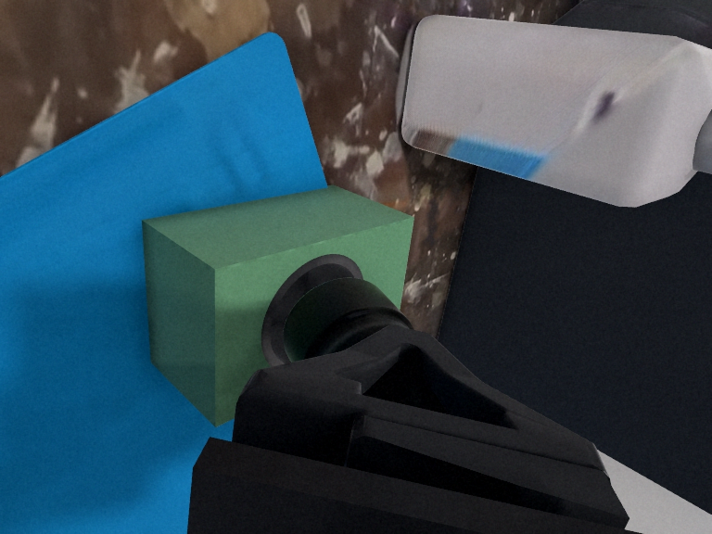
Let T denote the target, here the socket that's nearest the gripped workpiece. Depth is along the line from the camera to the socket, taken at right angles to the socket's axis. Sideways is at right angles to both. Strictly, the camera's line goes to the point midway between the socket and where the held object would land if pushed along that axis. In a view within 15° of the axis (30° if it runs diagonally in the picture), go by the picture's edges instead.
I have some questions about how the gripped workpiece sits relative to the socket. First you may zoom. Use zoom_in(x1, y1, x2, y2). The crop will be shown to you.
zoom_in(250, 210, 540, 500)
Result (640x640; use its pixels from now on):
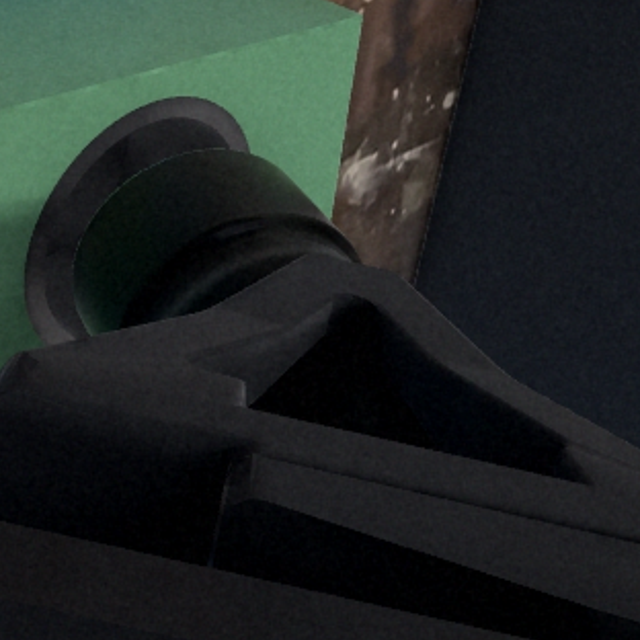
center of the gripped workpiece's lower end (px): x=192, y=255
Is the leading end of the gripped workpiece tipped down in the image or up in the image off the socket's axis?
up
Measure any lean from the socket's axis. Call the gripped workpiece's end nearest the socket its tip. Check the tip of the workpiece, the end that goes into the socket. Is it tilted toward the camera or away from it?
Away from it
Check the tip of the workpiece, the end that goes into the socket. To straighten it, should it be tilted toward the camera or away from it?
Toward the camera
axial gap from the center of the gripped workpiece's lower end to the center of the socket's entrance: 14.2 mm
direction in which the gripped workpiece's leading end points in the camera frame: [-0.40, -0.44, 0.80]
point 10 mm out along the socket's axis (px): x=183, y=255
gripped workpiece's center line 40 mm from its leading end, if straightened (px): x=367, y=366
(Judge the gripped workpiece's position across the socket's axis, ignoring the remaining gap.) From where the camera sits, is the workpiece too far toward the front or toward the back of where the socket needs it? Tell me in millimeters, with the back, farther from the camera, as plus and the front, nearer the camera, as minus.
-3.7 mm
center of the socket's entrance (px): x=147, y=232
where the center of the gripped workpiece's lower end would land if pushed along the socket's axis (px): x=139, y=221
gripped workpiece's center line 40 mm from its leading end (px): x=293, y=397
